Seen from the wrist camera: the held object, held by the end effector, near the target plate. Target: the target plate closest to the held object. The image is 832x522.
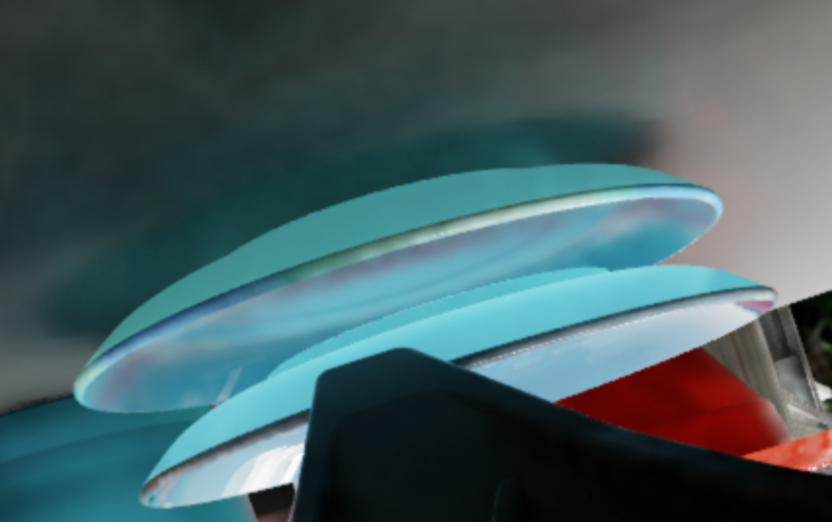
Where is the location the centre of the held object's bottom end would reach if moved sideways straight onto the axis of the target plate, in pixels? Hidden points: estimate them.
(412, 331)
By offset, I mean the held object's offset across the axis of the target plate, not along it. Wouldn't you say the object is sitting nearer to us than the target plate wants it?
No
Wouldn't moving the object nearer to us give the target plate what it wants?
Yes
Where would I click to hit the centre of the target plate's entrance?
(406, 312)
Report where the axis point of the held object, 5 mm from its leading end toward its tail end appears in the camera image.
(450, 358)
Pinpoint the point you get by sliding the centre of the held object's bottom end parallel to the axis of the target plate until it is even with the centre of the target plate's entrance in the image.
(434, 309)
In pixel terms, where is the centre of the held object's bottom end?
(440, 327)
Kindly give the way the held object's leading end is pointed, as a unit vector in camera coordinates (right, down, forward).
[-0.30, -0.94, 0.18]
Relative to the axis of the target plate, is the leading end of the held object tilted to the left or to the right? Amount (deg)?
Left, 1°
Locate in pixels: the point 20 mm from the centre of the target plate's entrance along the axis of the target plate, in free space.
(444, 441)
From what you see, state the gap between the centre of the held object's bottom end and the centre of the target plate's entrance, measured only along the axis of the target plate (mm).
3.0 mm
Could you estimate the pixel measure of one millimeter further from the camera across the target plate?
1.1
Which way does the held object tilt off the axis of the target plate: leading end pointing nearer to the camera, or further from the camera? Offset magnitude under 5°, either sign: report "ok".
ok
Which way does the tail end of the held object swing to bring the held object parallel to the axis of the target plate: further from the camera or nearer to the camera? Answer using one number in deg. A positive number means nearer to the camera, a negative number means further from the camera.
0
